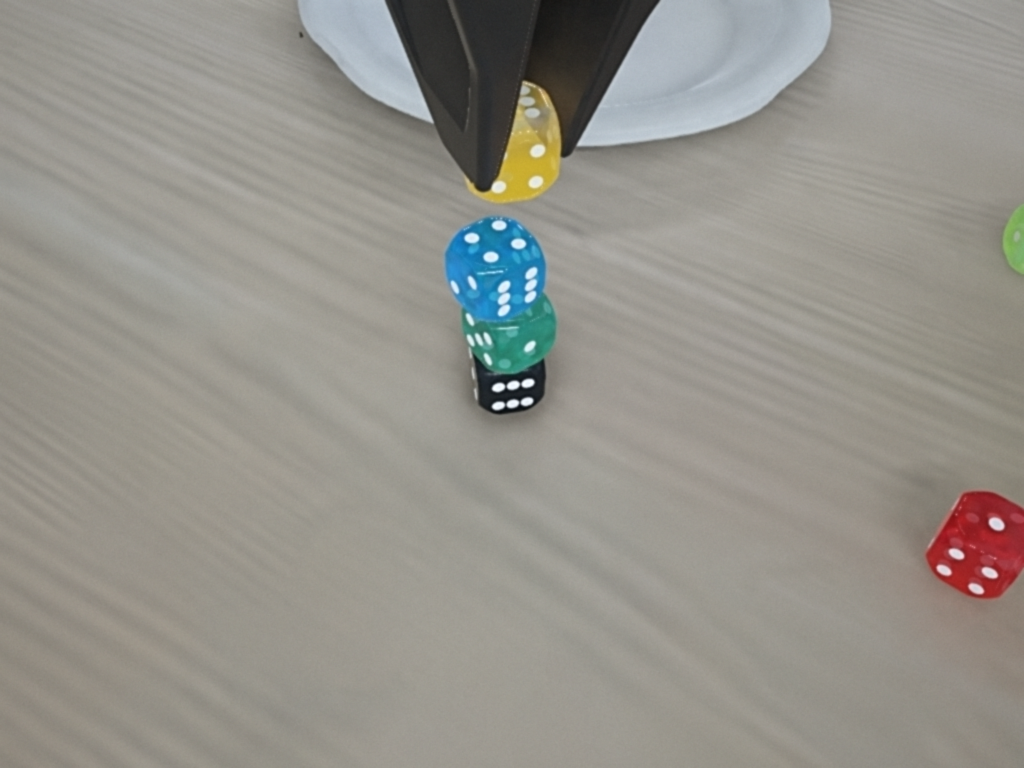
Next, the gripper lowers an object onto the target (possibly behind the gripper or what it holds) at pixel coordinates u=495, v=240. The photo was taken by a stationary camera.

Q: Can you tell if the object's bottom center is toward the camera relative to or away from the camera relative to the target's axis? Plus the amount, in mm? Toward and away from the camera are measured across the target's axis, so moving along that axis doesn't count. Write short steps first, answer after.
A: Bottom at (506, 177), target at (495, 240)
Gap along the axis ≈ 15.6 mm
Pushed straight on, it lands at (505, 248)
Its miss has a component of 7.2 px toward the camera
Scale that way ≈ 3.86 px/mm
Offset = 7.2 / 3.86 = 1.9 mm
=> Toward, 1.9 mm

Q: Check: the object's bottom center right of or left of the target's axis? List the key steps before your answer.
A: Bottom at (506, 177), target at (495, 240)
Gap along the axis ≈ 15.6 mm
Pushed straight on, it lands at (505, 248)
Its miss has a component of 10.0 px right
Scale that way ≈ 5.66 px/mm
Offset = 10.0 / 5.66 = 1.8 mm
=> Right

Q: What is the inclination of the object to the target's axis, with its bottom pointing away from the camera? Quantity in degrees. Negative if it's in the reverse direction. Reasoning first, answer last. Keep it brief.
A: Bottom at (506, 177)
10 mm back along its center line: (507, 125)
If it were straight, that would be at (507, 125)
The difference has a component of 0.2 px toward the camera
At about 3.88 px/mm, that's 0.2 / 3.88 = 0.1 mm
Its tail end leans asin(0.1 / 10) = 1° that way, so its bottom points away from the camera
=> 1
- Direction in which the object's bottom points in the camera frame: [-0.03, 0.63, 0.78]
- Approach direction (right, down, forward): [-0.02, 0.63, 0.77]
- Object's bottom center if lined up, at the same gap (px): (495, 169)
